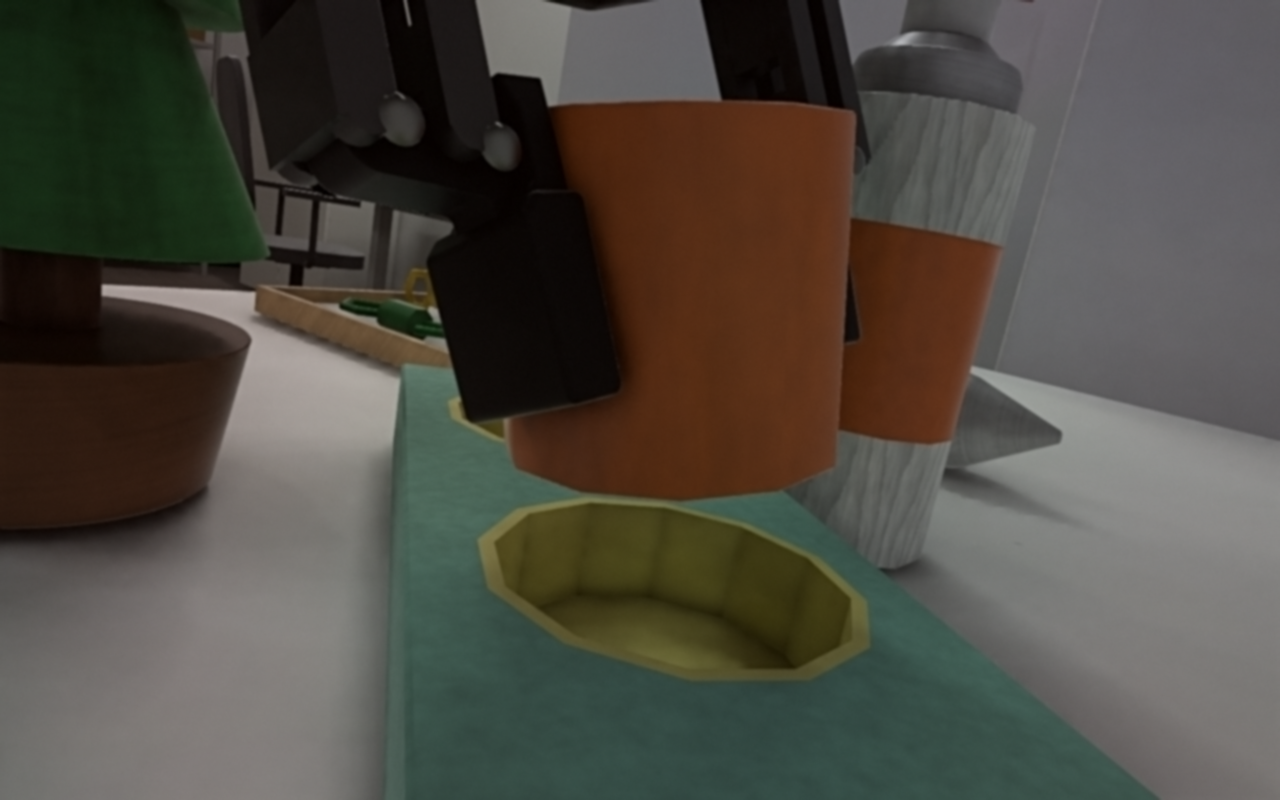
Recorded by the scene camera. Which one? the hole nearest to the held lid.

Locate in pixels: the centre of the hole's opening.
[674, 570]

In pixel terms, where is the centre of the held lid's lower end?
[671, 442]

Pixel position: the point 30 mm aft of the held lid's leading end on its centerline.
[672, 206]

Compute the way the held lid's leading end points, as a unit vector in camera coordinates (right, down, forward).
[0.00, 0.97, 0.24]

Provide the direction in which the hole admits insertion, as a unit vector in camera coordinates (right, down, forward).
[-0.18, 0.96, 0.21]

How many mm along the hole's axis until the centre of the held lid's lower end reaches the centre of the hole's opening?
15.7 mm

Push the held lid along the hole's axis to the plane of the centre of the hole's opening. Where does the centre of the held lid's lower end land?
[649, 553]

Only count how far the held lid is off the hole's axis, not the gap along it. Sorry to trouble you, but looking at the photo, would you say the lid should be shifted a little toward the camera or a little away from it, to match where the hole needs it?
toward

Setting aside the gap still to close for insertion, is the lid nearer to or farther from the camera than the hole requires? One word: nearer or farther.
farther

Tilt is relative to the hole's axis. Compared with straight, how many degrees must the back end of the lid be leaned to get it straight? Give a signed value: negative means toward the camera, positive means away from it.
+2°

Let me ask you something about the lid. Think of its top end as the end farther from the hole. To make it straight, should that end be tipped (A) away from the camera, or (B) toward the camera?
A

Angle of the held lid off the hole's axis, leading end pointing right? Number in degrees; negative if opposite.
+10

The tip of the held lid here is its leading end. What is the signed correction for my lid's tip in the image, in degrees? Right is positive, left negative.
-10°

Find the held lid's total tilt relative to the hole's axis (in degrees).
10°
